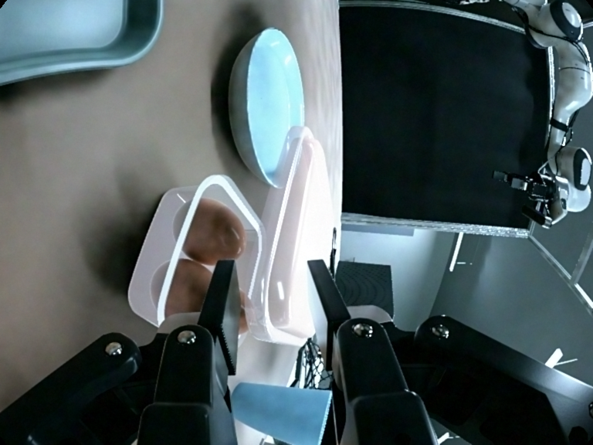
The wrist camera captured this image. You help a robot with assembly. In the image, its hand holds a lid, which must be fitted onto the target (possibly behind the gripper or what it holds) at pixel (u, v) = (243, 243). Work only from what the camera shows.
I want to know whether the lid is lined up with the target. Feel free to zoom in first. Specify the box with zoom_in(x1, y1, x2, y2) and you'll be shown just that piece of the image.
zoom_in(110, 100, 410, 400)
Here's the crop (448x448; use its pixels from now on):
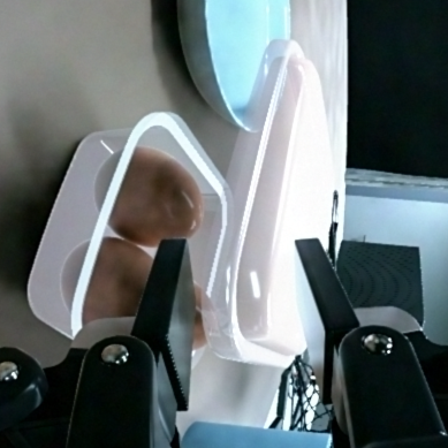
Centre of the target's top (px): [199, 213]
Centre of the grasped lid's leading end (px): [280, 221]
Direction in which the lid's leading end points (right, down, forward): [-0.96, -0.06, 0.26]
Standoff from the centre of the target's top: 33 mm
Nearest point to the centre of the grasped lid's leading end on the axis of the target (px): [281, 223]
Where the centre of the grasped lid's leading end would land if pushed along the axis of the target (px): [196, 211]
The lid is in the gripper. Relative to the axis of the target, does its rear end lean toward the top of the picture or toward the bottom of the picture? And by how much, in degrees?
Up, 1°
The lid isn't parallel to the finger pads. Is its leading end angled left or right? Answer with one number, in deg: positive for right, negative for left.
-68
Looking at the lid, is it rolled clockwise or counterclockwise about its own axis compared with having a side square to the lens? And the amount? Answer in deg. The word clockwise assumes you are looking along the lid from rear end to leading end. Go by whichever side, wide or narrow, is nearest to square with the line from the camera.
Clockwise, 23°
